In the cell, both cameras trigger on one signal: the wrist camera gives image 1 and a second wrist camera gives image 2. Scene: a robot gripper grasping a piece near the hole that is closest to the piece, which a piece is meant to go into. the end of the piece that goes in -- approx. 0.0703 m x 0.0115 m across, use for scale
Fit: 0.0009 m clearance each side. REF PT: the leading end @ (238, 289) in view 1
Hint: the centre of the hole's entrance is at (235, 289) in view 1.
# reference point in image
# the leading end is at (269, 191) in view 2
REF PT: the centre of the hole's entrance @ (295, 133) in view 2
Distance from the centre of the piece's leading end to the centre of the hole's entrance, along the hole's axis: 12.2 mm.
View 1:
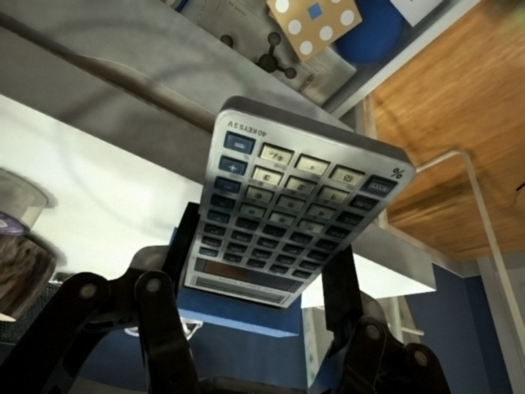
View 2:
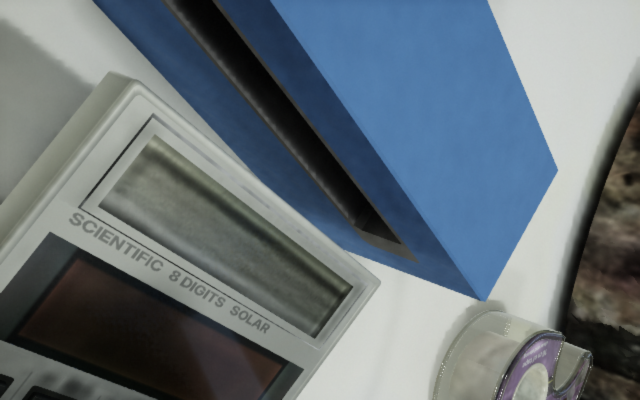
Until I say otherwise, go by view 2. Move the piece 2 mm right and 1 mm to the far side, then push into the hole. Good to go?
Not yet. That move goes the wrong way. Tilt the piece's tail end 2.1° right and 12.2° to the near side, pivoting on its leading end. Shift the piece 2 mm left and 1 mm to the far side. Then guide it straight in.
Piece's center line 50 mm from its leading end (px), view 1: (258, 253)
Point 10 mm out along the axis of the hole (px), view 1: (239, 286)
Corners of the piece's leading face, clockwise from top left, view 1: (188, 270), (287, 292), (287, 308), (184, 285)
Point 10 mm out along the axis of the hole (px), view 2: (265, 175)
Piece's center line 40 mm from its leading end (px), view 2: (129, 373)
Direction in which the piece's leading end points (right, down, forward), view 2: [0.60, -0.79, 0.08]
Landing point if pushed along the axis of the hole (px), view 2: (306, 138)
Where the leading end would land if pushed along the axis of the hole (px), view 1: (233, 292)
